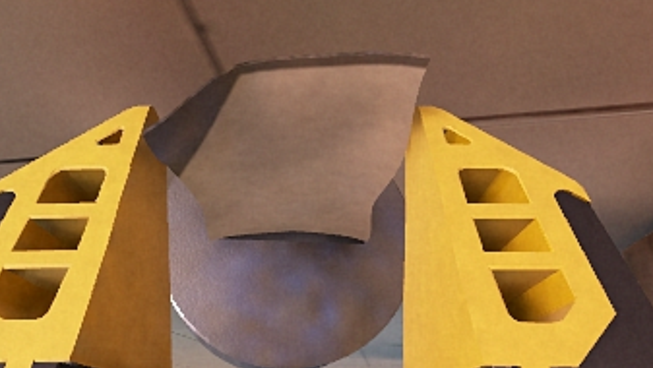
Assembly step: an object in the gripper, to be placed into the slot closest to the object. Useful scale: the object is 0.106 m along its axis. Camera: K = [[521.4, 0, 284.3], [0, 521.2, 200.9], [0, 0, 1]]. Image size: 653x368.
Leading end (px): (288, 235)
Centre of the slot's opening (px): (288, 233)
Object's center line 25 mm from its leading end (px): (289, 212)
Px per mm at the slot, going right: 2.7
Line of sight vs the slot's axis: 18°
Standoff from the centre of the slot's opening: 4.7 mm
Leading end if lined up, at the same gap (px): (289, 229)
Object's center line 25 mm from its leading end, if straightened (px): (296, 212)
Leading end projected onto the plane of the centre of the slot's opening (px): (287, 239)

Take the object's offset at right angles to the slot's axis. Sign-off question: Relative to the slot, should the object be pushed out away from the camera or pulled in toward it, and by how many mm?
Out away from the camera, 2.3 mm

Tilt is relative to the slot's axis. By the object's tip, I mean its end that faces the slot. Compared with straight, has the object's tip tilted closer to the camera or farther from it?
Farther from the camera.

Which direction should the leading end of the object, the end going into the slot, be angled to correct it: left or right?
left
